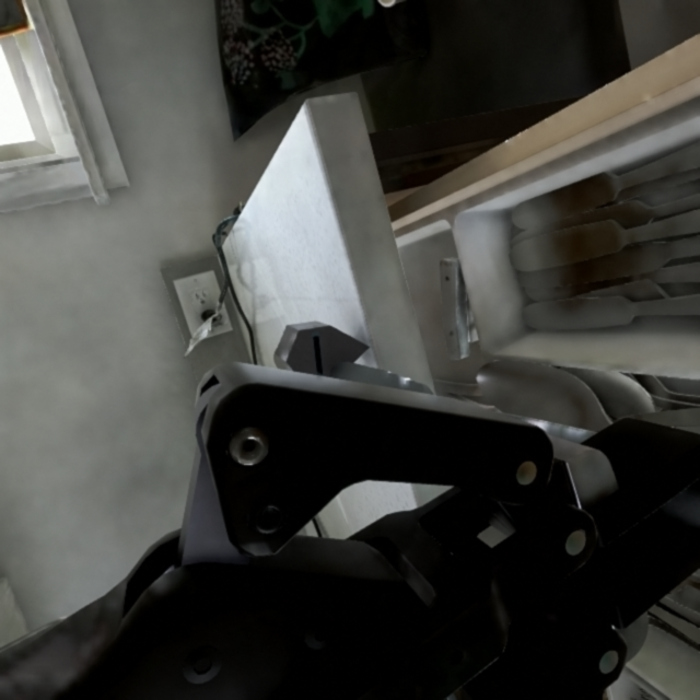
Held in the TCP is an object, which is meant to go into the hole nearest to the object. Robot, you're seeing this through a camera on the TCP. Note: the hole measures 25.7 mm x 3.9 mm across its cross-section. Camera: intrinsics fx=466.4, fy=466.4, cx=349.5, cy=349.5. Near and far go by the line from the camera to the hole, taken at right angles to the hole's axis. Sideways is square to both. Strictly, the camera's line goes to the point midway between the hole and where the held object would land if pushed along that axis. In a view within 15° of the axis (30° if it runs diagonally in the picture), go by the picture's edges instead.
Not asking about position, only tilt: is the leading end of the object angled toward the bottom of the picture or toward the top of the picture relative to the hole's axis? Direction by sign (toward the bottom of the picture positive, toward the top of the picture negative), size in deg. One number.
6
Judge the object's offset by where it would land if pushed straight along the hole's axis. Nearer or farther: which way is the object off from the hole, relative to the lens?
Farther
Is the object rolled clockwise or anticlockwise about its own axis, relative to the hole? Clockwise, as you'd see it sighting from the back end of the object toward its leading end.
Clockwise
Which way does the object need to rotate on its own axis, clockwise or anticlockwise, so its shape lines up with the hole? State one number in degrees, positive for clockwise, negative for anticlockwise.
-11
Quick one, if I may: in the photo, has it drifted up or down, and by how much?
Down, 8 mm
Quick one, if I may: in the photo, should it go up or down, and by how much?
Up, 8 mm
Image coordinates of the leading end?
[329, 376]
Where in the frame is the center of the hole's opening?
[318, 356]
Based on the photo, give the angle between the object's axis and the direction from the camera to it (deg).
26°
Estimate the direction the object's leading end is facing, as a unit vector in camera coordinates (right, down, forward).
[-0.46, -0.09, 0.88]
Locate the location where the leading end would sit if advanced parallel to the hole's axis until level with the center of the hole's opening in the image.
[321, 371]
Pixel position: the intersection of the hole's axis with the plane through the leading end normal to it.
[326, 360]
